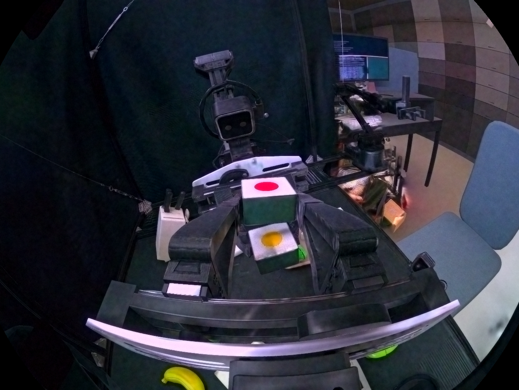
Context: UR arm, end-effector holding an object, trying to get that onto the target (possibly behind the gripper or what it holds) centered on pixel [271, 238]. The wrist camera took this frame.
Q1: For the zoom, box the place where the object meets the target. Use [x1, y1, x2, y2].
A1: [210, 160, 350, 300]
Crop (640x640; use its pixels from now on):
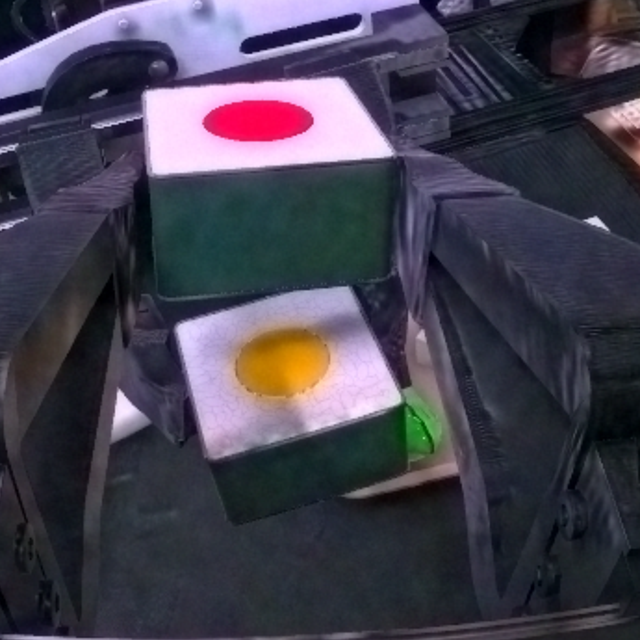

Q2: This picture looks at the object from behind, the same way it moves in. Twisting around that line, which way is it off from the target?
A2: Clockwise.

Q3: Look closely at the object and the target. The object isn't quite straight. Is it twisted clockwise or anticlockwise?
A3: clockwise

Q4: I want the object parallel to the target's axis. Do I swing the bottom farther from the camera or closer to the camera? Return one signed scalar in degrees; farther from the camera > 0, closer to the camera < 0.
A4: +9.4

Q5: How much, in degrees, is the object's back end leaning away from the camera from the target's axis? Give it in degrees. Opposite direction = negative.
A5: +9.4

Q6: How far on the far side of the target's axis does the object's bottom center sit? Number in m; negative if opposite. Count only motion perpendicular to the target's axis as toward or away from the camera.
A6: +0.004

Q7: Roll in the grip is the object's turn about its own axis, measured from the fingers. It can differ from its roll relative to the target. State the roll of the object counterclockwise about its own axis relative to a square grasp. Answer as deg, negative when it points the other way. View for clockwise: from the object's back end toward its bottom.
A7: +6.9

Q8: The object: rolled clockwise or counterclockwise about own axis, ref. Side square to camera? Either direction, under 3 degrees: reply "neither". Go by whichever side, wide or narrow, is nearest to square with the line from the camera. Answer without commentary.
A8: counterclockwise

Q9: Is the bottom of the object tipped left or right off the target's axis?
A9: left

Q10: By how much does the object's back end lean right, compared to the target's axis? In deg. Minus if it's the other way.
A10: +8.6

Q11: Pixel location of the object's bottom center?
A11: [260, 236]

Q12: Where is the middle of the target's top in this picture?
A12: [281, 360]

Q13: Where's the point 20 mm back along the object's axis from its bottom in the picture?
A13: [258, 129]

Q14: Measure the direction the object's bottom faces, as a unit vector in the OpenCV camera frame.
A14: [0.03, 0.91, 0.41]

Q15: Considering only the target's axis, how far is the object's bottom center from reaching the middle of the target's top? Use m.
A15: 0.028 m

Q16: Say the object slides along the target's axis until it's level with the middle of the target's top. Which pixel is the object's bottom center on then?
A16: [281, 346]
